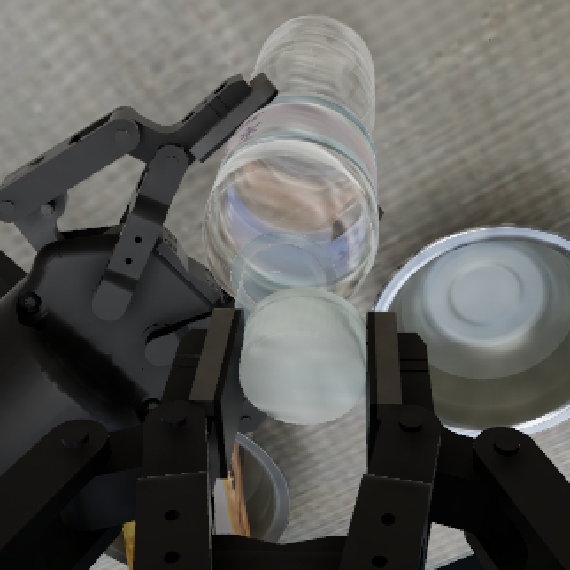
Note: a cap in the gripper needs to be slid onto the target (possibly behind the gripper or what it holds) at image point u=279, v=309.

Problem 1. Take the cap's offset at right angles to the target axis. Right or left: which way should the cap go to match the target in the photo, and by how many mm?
Left, 7.9 mm
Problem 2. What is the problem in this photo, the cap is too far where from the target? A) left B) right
B
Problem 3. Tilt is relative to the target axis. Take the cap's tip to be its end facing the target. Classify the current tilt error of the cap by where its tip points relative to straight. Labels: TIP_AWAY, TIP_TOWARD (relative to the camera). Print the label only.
TIP_TOWARD
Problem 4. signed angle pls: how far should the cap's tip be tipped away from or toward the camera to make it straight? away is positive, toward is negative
+5°
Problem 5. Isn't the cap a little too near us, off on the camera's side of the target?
Yes
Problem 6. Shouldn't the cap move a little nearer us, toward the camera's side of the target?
No
